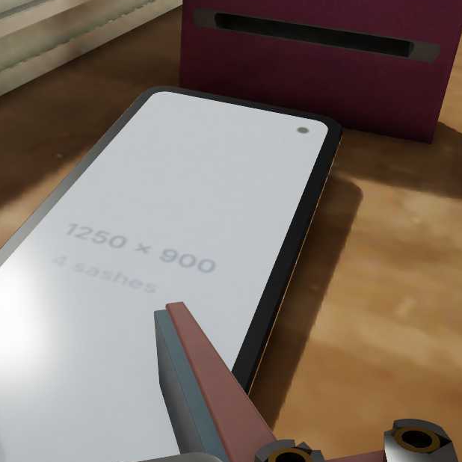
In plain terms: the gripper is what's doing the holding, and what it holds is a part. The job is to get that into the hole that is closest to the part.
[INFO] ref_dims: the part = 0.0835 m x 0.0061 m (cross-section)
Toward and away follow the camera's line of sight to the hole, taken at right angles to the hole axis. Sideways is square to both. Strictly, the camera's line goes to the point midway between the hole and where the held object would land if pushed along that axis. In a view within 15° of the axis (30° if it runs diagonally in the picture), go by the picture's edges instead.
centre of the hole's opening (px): (310, 34)
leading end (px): (244, 105)
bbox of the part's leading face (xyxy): [165, 84, 328, 125]
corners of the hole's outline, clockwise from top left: (215, 11), (415, 42), (411, 57), (213, 27)
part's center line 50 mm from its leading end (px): (203, 169)
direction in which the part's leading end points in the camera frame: [0.36, -0.54, 0.76]
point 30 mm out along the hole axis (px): (296, 59)
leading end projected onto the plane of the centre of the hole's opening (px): (261, 77)
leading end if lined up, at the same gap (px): (296, 59)
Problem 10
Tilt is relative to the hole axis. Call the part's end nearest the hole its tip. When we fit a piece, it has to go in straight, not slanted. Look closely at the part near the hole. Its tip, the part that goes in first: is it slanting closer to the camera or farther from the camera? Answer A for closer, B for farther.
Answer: A
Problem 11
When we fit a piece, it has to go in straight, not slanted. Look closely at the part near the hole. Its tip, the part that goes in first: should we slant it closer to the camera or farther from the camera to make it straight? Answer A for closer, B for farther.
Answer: B
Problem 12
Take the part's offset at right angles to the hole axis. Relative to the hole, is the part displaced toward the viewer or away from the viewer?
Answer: Away from the viewer
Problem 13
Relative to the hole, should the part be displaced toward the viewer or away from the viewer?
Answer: Toward the viewer
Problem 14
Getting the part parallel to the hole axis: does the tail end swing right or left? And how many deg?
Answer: 0°
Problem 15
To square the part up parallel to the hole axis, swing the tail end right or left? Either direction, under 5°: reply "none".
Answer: none
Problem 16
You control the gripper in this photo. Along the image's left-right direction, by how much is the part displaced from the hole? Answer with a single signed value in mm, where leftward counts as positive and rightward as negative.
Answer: +8.3 mm
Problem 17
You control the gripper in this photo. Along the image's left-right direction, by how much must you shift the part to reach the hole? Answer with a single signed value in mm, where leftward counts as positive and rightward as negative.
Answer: -8.3 mm
